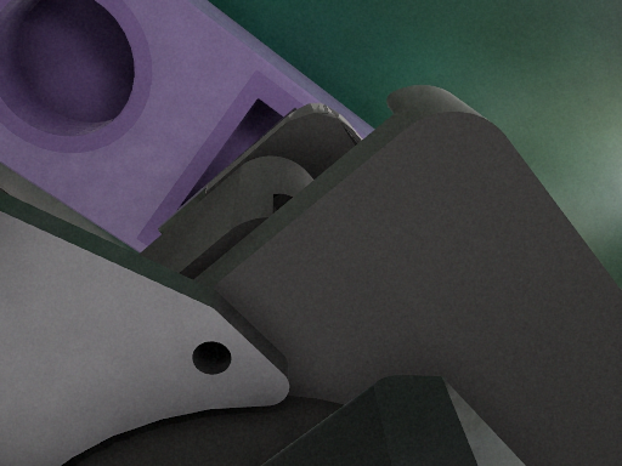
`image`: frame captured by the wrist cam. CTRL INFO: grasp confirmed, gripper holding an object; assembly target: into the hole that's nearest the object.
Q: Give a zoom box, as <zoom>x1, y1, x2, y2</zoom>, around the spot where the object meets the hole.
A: <zoom>100, 0, 470, 370</zoom>
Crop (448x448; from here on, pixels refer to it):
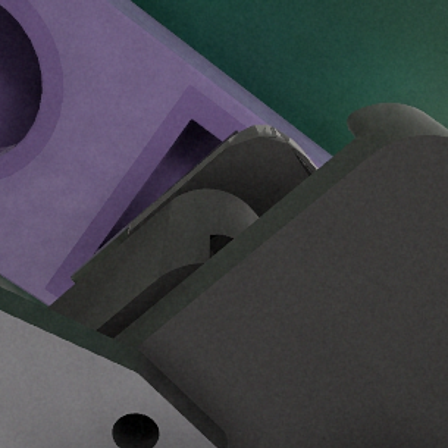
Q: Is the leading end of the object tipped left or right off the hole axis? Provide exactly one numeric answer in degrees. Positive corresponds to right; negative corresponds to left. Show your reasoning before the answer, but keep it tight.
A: Leading end at (211, 265)
10 mm back along its center line: (210, 280)
If it were straight, that would be at (209, 279)
The difference has a component of 1.1 px right
At about 4.4 px/mm, that's 1.1 / 4.4 = 0.2 mm
Its tail end leans asin(0.2 / 10) = 1° that way, so its leading end points left
Final answer: -1
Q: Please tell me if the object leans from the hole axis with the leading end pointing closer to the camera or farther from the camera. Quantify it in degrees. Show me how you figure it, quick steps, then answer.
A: Leading end at (211, 265)
10 mm back along its center line: (210, 280)
If it were straight, that would be at (209, 279)
The difference has a component of 1.0 px farther from the camera
At about 4.14 px/mm, that's 1.0 / 4.14 = 0.2 mm
Its tail end leans asin(0.2 / 10) = 1° that way, so its leading end points closer to the camera
Final answer: Closer, 1 degree
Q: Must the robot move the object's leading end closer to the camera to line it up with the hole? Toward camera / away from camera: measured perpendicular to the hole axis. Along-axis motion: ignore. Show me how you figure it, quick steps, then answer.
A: Leading end at (211, 265), hole at (198, 250)
Gap along the axis ≈ 21.0 mm
Pushed straight in, it lands at (213, 239)
Its miss has a component of 12.0 px closer to the camera
Scale that way ≈ 3.61 px/mm
Offset = 12.0 / 3.61 = 3.3 mm
Final answer: No
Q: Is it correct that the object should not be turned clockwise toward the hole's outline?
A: Yes
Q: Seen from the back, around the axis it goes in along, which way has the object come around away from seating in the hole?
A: Clockwise
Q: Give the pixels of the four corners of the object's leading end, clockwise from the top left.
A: (72, 272), (236, 128), (348, 257), (188, 385)
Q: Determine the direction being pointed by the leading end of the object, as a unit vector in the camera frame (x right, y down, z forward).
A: [-0.04, -0.37, 0.93]
